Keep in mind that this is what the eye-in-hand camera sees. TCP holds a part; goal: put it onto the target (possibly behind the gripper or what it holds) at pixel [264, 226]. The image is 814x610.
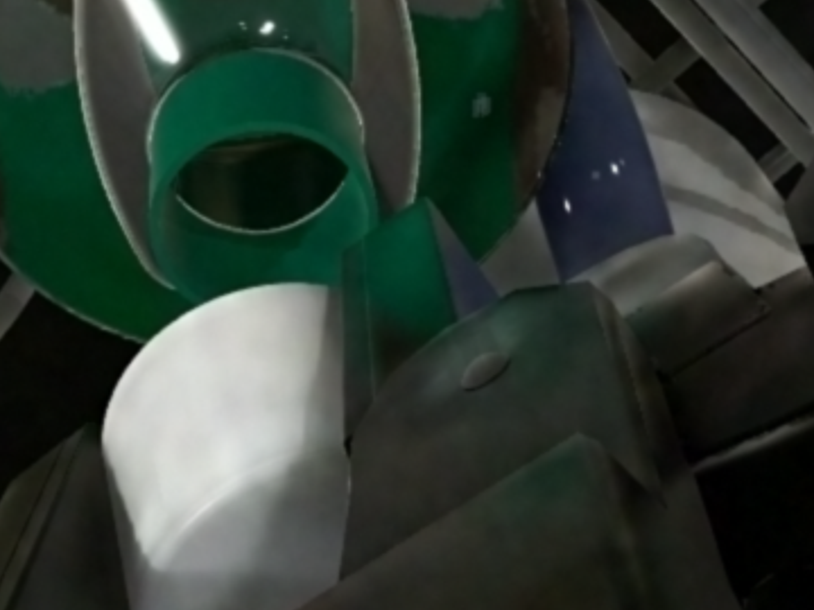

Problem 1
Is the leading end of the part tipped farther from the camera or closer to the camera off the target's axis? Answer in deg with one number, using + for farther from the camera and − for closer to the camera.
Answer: -1

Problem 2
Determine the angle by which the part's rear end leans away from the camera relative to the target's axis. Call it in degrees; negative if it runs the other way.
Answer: +1

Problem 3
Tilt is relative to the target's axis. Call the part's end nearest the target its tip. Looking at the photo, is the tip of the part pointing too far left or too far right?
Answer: It's pointing too far left.

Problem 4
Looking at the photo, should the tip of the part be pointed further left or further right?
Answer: It should be pointed further right.

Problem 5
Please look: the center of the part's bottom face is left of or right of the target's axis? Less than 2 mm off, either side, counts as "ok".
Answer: ok

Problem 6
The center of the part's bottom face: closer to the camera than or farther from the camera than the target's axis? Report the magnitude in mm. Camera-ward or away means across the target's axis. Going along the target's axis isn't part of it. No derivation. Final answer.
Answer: closer, 3 mm

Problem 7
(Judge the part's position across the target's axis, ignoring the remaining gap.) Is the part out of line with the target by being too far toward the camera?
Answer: Yes

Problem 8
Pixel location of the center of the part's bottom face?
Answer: (274, 428)

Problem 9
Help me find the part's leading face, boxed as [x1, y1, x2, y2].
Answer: [102, 281, 439, 562]

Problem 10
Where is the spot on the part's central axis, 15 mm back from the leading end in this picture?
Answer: (321, 574)

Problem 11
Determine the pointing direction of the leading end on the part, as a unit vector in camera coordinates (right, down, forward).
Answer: [-0.23, -0.50, 0.84]

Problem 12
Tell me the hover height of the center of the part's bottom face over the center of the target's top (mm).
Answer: 35 mm

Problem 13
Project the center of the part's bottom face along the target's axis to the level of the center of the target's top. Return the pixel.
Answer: (256, 195)

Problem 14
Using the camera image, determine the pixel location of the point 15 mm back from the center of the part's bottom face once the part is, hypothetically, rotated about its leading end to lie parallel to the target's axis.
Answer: (285, 574)

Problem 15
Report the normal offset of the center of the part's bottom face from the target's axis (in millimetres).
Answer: 3 mm
